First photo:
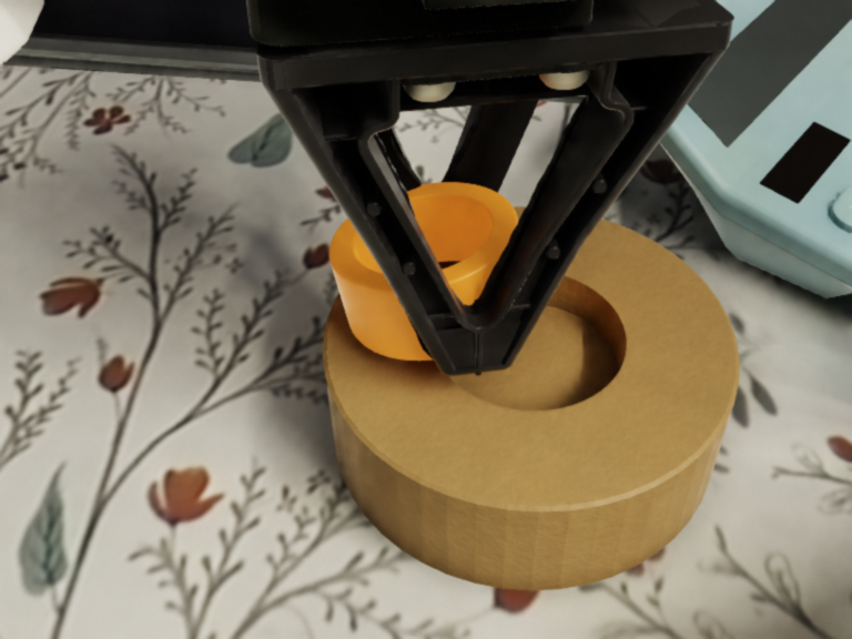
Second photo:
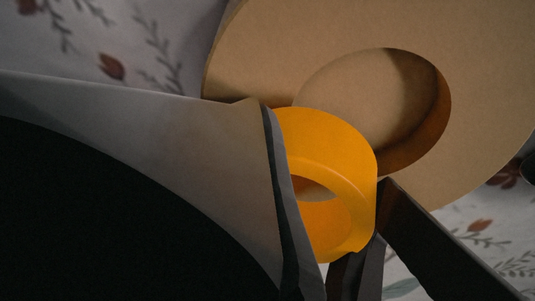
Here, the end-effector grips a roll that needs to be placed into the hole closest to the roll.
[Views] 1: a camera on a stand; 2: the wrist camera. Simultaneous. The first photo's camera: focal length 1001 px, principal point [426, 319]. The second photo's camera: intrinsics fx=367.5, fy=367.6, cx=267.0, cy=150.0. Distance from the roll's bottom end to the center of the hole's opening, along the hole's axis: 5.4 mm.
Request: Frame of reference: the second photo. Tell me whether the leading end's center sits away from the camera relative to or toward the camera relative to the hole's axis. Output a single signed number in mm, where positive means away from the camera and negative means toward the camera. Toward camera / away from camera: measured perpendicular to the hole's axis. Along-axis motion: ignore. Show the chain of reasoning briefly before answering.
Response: The second photo: leading end at [302, 165], hole at [367, 122]
The first photo: leading end at [438, 301], hole at [528, 335]
Let g be the gap along the axis, d the offset away from the second photo's camera, and s the offset to the right in the second photo
s ≈ -18.5 mm
In the second photo it looks 6.1 mm out along the axis: 0.61 g + 0.79 d + 0.12 s = 6.1
In the first photo it looks 5.6 mm out along the axis: 0.69 g - 0.64 d - 0.33 s = 5.6
Solving: g = 5.3 mm, d = 6.5 mm
Final answer: 6.5

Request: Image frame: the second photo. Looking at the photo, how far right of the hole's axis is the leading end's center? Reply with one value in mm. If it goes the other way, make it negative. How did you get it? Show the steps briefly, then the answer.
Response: Leading end at [302, 165], hole at [367, 122]
Gap along the axis ≈ 5.4 mm
Pushed straight in, it lands at [301, 152]
Its miss has a component of 70.1 px left
Scale that way ≈ 3.79 px/mm
Offset = 70.1 / 3.79 = 18.5 mm
Final answer: -18.5

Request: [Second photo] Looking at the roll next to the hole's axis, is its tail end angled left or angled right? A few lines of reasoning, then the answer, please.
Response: Leading end at [302, 165]
10 mm back along its center line: [295, 193]
If it were straight, that would be at [303, 192]
The difference has a component of 8.7 px left
At about 4.03 px/mm, that's 8.7 / 4.03 = 2.2 mm
Its tail end leans asin(2.2 / 10) = 13° that way, so its leading end points right
Final answer: Left
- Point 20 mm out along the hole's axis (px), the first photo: [534, 265]
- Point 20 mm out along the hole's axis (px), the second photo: [383, 175]
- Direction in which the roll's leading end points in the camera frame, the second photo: [0.25, -0.65, 0.72]
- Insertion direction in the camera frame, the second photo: [0.03, -0.64, 0.77]
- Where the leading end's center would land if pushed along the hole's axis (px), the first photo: [438, 319]
